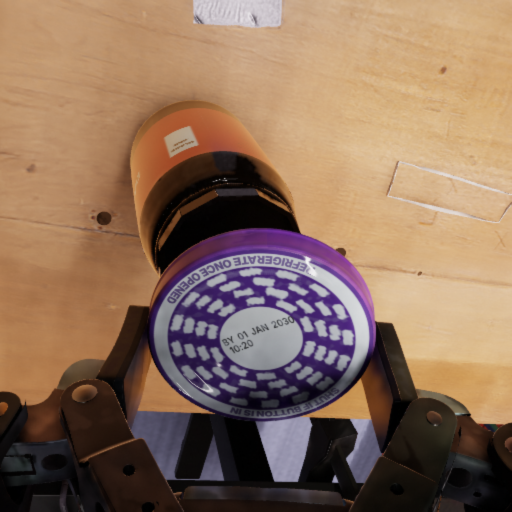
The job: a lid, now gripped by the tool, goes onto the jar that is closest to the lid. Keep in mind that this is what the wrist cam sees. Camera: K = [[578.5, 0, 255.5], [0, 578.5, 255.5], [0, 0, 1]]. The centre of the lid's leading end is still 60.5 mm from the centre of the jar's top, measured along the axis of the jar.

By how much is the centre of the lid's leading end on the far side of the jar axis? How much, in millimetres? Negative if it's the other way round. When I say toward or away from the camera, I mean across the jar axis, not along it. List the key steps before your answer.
Leading end at [261, 324], jar at [234, 263]
Gap along the axis ≈ 60.5 mm
Pushed straight on, it lands at [224, 234]
Its miss has a component of 31.0 px to the near side
Scale that way ≈ 2.18 px/mm
Offset = 31.0 / 2.18 = 14.2 mm
Answer: -14.2

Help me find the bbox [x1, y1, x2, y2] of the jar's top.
[159, 195, 304, 325]

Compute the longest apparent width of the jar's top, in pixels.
149 px

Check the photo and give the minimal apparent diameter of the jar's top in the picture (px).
125 px

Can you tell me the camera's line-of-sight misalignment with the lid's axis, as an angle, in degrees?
39°

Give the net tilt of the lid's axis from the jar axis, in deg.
14°
